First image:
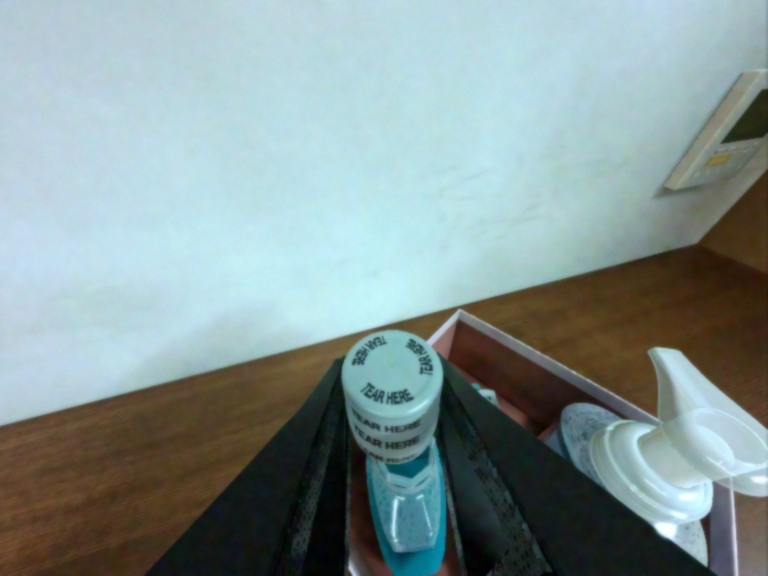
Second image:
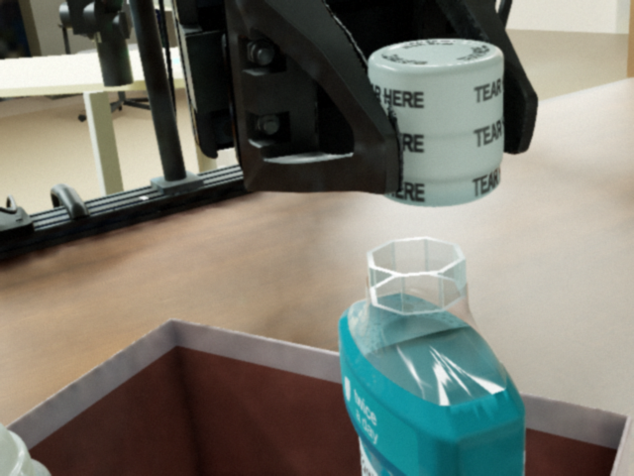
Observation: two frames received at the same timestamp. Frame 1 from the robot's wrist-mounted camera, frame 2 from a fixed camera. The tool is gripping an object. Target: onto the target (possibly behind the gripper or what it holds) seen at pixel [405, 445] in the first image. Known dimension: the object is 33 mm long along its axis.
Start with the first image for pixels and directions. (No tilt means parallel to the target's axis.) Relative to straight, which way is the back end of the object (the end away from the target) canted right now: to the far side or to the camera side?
Far side
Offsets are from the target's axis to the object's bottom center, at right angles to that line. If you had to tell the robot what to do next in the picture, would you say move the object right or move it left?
I'd say move it right.
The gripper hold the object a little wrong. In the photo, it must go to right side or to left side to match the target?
Right side
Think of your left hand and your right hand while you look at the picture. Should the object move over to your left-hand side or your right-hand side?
It should move over to the right-hand side.
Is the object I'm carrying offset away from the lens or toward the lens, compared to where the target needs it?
It's offset away from the lens.
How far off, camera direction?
3.5 mm too far from the camera.
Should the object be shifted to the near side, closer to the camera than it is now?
Yes
